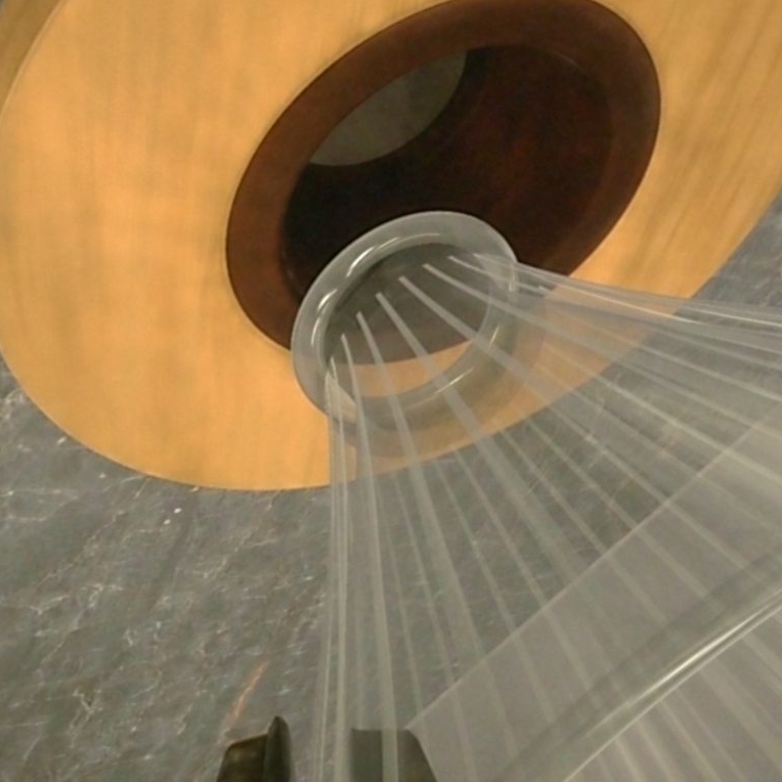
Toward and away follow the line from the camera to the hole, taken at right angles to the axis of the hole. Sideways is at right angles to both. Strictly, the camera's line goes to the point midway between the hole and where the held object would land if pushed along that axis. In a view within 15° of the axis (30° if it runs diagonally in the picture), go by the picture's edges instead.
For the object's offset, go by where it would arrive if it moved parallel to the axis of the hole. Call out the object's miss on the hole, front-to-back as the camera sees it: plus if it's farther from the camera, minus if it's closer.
+8.9 mm
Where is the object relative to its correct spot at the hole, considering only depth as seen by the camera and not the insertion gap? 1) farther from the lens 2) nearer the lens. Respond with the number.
1
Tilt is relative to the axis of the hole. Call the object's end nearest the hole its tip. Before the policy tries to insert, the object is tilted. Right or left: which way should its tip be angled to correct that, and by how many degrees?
Right, 7 degrees
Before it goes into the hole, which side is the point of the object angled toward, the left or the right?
It's angled toward the left.
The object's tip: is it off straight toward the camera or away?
Away, by 8°.
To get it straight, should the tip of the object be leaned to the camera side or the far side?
Lean it 8° to the camera side.
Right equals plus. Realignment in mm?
13.6 mm
